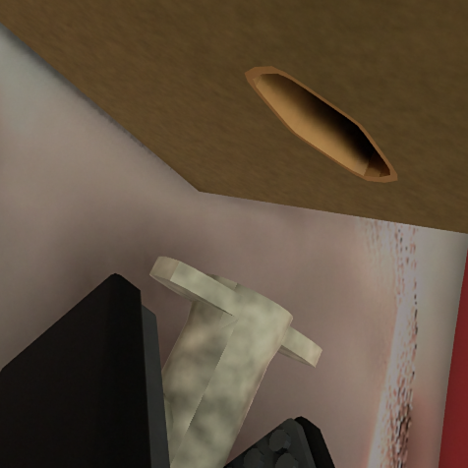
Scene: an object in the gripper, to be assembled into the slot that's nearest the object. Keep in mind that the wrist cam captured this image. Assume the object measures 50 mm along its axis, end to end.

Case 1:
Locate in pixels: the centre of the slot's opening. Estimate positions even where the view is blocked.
(324,129)
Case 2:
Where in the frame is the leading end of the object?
(248,296)
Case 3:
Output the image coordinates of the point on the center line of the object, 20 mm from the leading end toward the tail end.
(190,421)
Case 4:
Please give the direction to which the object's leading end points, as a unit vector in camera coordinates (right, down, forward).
[0.44, -0.84, 0.32]
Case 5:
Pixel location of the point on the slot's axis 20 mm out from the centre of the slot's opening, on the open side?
(281,223)
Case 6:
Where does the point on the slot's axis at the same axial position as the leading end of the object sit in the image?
(245,303)
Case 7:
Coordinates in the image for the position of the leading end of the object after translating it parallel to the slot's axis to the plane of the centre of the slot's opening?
(331,113)
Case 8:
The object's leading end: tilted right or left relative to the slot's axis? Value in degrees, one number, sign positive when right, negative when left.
1
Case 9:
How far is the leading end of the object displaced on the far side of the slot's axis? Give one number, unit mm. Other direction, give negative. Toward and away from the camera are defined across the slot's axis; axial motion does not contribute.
-7
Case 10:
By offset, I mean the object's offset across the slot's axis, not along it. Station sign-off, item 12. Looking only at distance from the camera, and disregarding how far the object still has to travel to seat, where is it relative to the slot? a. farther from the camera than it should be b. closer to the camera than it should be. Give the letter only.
b
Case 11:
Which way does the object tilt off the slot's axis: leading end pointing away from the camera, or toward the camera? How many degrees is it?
Toward, 1 deg
